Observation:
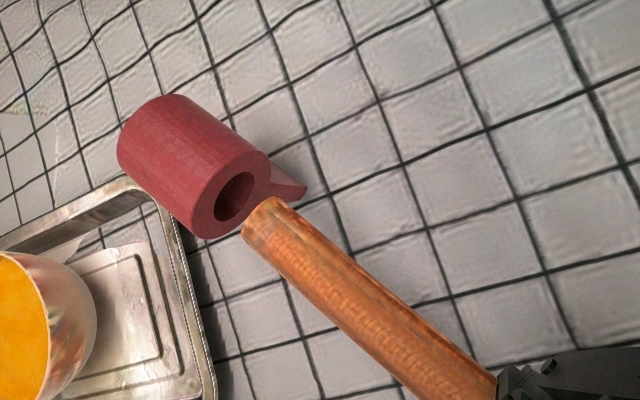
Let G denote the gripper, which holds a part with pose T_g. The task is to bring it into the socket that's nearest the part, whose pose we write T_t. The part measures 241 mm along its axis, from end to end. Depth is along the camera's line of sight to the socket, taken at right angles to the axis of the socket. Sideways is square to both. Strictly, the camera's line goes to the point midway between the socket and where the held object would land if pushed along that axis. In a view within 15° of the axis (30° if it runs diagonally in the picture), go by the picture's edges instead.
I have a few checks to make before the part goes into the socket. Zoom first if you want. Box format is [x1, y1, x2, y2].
[160, 150, 410, 400]
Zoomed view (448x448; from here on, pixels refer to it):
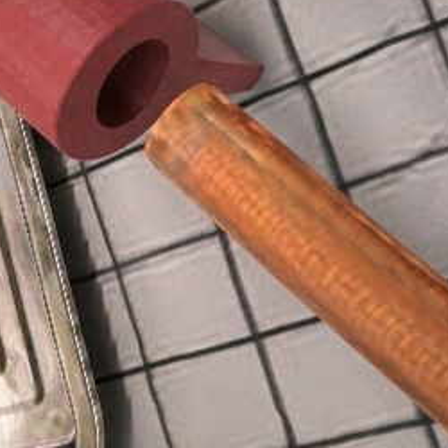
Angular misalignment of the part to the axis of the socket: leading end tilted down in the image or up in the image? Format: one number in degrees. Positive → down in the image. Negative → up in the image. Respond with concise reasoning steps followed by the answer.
Leading end at (175, 119)
50 mm back along its center line: (328, 250)
If it were straight, that would be at (329, 244)
The difference has a component of 5.4 px down in the image
At about 4.34 px/mm, that's 5.4 / 4.34 = 1.2 mm
Its back end leans asin(1.2 / 50) = 1° that way, so its leading end points up in the image
Final answer: -1
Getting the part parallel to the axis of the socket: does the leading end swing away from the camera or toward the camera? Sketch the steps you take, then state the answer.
If it were straight, the part would be seen about 65° from end-on
It's seen about 71° from end-on
Its back end leans 71 - 65 = 6° away from the camera, so its leading end points toward the camera
Final answer: Away
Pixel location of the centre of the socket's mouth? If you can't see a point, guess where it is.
(133, 84)
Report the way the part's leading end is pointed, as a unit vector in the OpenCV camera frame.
[-0.76, -0.61, 0.25]
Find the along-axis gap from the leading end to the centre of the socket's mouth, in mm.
15.5 mm
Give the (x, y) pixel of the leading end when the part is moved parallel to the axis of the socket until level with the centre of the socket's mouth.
(133, 85)
